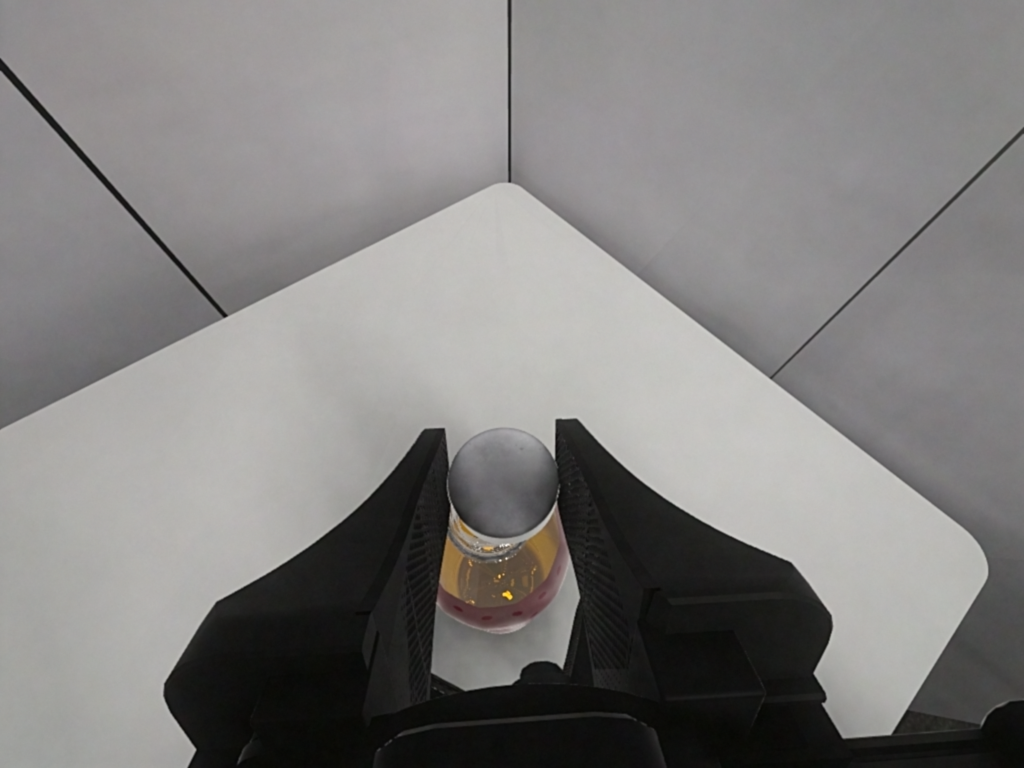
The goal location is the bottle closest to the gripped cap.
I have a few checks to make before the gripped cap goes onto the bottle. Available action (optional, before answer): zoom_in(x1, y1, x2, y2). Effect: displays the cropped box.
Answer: zoom_in(360, 390, 600, 630)
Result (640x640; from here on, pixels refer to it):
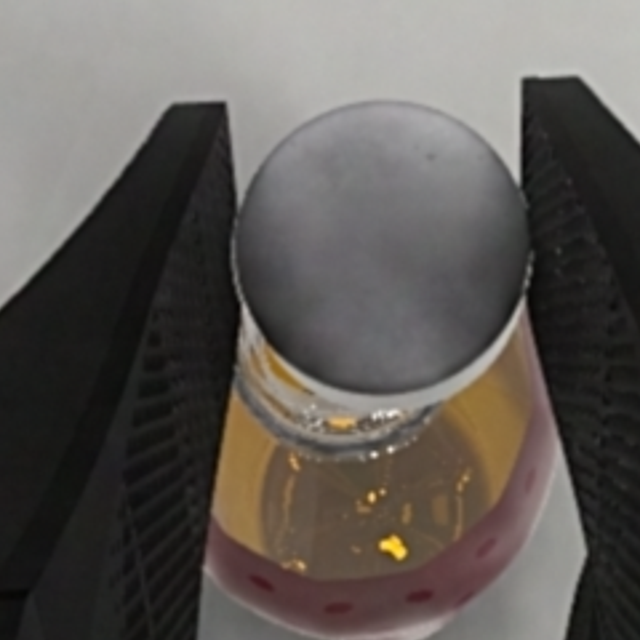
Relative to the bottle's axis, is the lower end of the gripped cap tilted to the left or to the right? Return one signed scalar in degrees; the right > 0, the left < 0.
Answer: 2
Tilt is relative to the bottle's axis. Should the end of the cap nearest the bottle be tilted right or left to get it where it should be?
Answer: left
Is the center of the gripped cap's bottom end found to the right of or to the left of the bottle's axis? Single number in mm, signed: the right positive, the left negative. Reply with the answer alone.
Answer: 5.5
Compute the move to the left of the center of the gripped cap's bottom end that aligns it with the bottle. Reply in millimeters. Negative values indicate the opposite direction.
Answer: 5.5
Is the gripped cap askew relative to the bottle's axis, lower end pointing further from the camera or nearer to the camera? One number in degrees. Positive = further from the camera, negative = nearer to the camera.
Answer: 2
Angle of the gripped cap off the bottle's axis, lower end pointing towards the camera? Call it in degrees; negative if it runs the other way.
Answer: -2
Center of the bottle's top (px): (339, 291)
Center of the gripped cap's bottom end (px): (386, 266)
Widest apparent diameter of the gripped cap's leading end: 278 px
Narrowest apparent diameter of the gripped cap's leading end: 272 px
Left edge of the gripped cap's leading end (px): (249, 284)
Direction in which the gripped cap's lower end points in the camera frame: [0.03, 0.47, 0.88]
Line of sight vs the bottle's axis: 16°
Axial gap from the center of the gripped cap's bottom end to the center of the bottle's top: 5.2 mm
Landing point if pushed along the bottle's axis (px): (387, 280)
